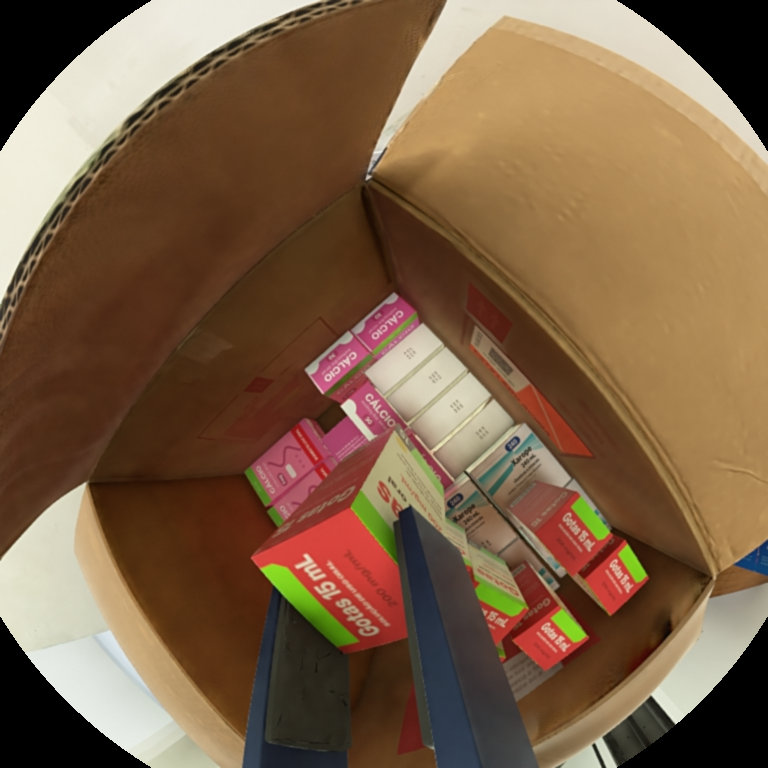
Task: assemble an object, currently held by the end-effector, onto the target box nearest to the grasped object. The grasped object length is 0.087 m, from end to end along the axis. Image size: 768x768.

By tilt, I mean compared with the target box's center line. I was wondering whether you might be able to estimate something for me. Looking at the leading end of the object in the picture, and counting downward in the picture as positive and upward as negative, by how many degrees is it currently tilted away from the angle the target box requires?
-17°
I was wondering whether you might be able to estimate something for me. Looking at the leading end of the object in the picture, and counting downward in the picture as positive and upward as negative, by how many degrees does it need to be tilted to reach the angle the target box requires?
+17°
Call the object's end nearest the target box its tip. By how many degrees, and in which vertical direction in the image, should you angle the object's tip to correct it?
17° down
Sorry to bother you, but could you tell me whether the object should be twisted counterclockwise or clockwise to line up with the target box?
Counterclockwise
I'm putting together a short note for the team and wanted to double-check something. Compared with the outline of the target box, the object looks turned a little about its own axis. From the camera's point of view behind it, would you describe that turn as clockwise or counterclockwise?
Clockwise
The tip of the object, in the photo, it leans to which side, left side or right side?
left
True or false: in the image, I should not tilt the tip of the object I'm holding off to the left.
True
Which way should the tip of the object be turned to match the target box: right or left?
Right
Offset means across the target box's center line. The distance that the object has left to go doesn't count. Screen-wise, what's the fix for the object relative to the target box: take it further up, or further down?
Take it further down on the screen.
